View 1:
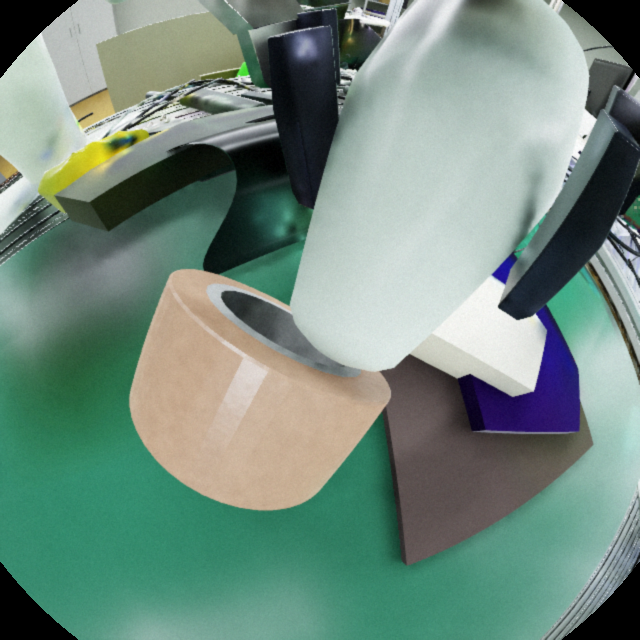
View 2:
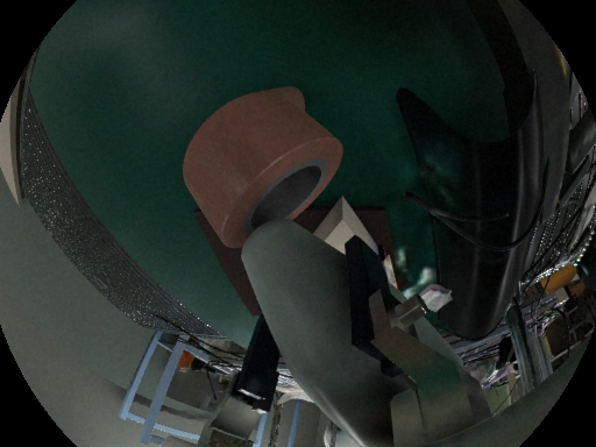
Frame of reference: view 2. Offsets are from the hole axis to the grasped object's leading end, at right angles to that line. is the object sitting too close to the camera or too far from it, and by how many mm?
too far from the camera, 0.7 mm
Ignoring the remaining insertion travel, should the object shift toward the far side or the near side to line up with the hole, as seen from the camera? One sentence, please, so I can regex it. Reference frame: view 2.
It should shift toward the near side.
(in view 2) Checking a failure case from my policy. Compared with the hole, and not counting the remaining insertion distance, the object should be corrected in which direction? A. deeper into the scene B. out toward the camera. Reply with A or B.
B
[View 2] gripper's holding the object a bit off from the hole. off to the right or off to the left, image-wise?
to the left
